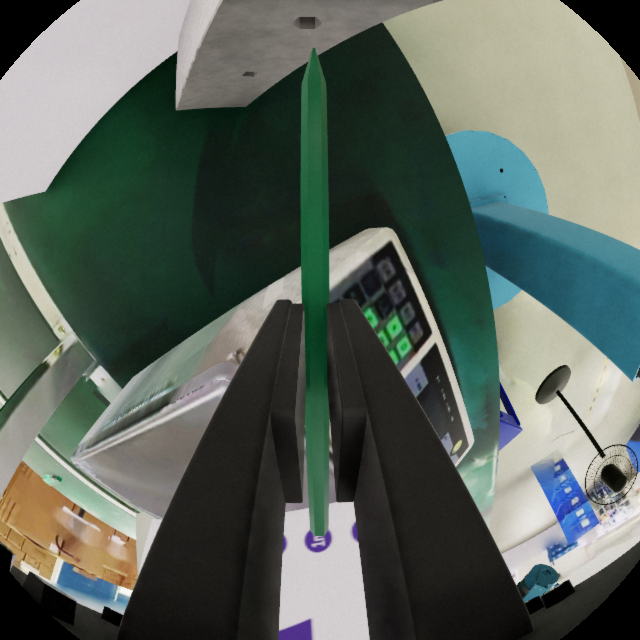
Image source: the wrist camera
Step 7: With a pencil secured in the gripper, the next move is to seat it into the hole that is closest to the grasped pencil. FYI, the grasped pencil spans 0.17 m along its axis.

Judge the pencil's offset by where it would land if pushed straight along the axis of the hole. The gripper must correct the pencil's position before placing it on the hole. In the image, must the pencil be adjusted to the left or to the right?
To the left

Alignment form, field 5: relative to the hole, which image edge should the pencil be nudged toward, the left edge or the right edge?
Left edge

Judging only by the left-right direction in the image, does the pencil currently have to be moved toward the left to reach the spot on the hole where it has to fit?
Yes

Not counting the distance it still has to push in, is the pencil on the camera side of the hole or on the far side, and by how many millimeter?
On the far side, 3 mm.

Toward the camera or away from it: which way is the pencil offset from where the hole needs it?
Away

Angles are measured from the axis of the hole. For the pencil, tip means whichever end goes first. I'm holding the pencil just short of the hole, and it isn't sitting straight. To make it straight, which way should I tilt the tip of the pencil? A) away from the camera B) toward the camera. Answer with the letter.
B

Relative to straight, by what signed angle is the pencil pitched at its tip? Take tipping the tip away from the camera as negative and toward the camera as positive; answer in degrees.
-19°
